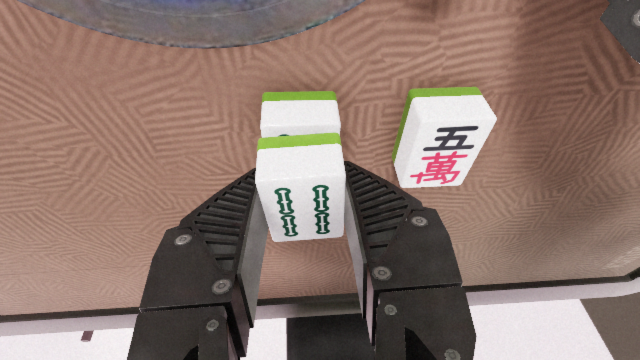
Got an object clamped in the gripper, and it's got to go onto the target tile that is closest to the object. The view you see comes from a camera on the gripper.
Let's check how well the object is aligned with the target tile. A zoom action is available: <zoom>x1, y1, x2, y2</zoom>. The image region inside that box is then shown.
<zoom>230, 80, 400, 250</zoom>
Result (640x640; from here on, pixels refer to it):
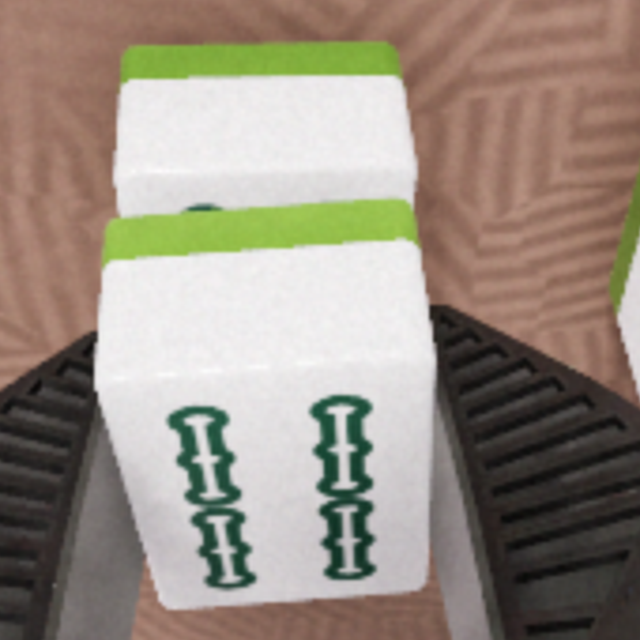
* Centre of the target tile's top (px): [269, 313]
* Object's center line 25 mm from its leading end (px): [281, 502]
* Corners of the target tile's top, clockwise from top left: [110, 170], [421, 164], [392, 423], [148, 432]
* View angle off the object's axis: 49.1°
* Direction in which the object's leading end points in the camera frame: [-0.07, -0.77, 0.63]
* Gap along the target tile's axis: 3.5 mm
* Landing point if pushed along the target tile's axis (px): [273, 322]
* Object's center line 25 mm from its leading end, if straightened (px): [282, 501]

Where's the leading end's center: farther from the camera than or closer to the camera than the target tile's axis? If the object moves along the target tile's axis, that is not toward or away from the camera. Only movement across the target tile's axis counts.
Farther

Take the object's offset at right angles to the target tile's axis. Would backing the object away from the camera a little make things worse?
Yes

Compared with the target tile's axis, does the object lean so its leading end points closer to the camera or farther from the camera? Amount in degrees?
Closer, 0.3°

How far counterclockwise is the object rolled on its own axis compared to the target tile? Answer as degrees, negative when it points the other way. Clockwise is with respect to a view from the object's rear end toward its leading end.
3.9

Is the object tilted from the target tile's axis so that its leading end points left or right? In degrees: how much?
Right, 0.2°
